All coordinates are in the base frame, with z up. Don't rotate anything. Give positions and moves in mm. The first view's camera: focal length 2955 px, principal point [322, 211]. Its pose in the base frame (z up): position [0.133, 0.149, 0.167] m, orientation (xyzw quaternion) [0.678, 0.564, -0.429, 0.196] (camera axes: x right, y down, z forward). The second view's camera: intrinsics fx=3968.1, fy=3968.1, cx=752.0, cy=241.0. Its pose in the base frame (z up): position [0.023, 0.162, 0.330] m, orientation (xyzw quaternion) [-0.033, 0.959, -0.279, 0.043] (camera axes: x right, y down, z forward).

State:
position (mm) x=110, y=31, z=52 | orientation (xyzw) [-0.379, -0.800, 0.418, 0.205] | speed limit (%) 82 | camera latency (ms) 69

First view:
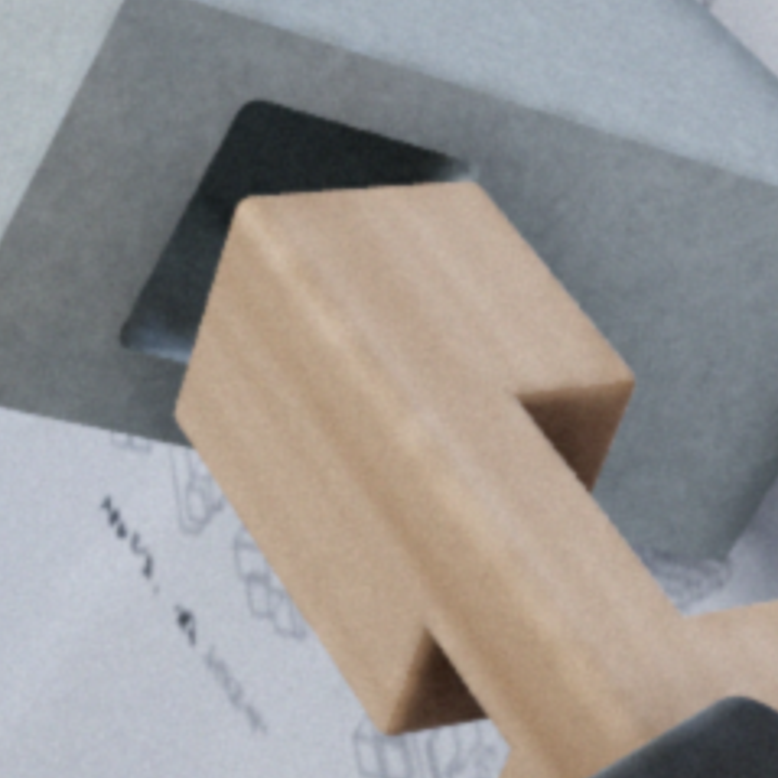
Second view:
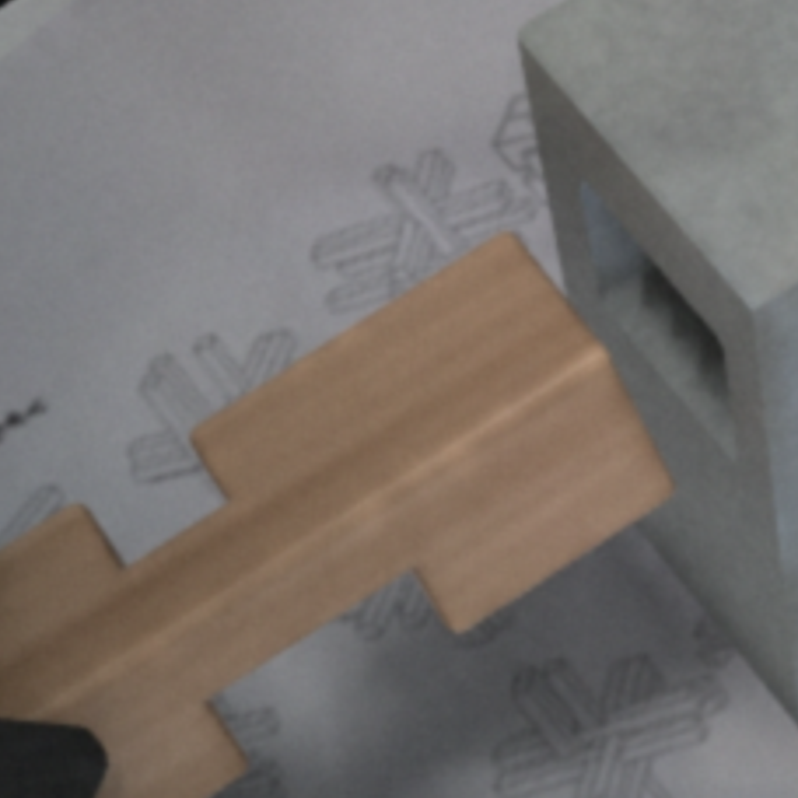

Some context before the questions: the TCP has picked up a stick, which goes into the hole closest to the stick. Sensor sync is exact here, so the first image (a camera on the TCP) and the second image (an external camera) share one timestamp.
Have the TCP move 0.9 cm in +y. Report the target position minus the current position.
x=0, y=9, z=0
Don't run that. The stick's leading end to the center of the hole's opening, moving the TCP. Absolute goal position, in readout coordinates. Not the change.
x=105, y=26, z=50
